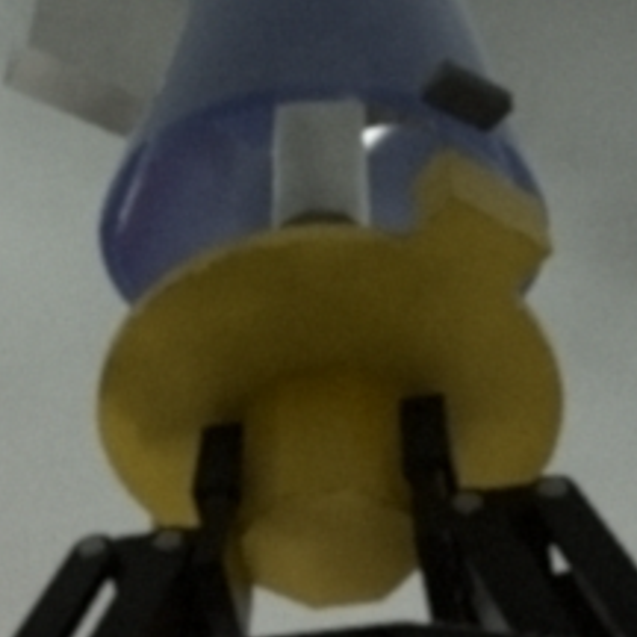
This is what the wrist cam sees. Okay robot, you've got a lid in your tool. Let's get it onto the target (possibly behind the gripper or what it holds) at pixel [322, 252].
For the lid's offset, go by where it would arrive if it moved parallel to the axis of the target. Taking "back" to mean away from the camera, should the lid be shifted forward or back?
forward

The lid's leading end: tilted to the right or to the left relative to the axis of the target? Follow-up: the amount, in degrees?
left, 1°

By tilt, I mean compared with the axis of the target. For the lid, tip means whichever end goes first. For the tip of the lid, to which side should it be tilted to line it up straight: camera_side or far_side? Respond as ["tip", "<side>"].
["tip", "camera_side"]

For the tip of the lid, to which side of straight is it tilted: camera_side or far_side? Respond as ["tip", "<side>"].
["tip", "far_side"]
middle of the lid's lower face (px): [326, 369]
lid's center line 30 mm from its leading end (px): [331, 517]
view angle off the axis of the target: 49°
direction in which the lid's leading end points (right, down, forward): [0.03, -0.62, 0.78]
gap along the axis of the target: 10.6 mm
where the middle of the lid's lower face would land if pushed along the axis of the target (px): [326, 316]
